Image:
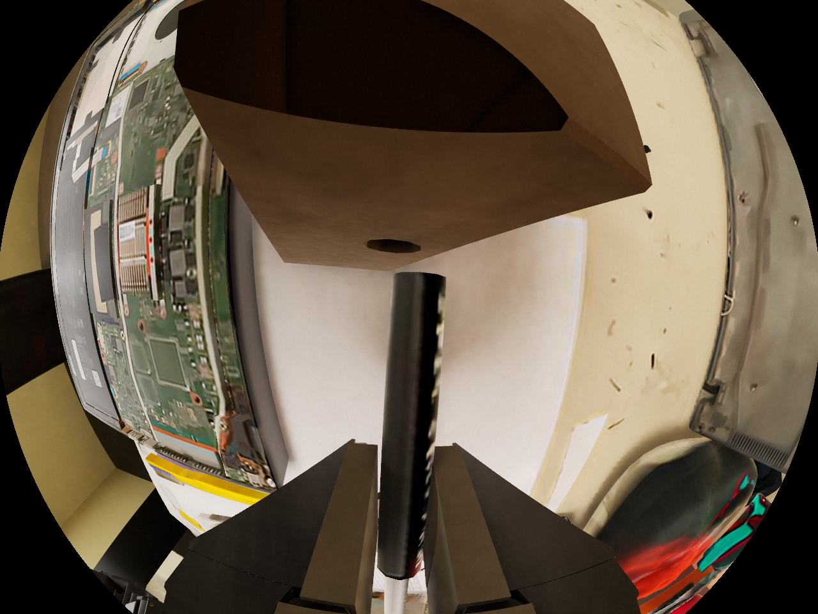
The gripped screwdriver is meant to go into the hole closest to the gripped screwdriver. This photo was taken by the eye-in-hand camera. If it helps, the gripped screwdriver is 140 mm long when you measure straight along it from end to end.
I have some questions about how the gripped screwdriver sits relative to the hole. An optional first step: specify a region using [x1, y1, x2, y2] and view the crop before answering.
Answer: [260, 140, 560, 440]
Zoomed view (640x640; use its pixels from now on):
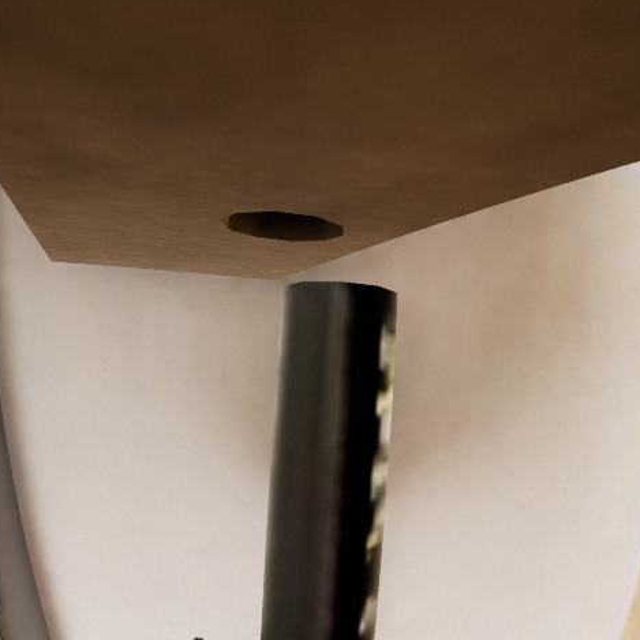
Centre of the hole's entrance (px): (284, 227)
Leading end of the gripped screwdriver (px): (342, 288)
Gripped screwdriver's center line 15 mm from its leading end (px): (331, 470)
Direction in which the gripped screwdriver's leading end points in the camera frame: [0.06, -1.00, -0.02]
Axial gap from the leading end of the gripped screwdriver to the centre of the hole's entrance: 4.9 mm
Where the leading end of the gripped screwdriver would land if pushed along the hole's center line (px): (345, 230)
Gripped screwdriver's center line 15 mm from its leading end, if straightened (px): (330, 470)
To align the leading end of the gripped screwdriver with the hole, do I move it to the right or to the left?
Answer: Left
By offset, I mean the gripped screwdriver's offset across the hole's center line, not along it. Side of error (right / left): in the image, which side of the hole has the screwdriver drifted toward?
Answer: Right
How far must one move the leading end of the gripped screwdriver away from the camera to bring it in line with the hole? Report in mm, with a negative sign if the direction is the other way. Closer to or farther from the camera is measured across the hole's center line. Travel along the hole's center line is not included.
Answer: 0.4
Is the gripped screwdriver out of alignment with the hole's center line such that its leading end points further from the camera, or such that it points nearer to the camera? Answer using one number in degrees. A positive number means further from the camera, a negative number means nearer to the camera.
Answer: -1
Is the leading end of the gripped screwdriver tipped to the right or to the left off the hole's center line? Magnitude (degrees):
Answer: 0°
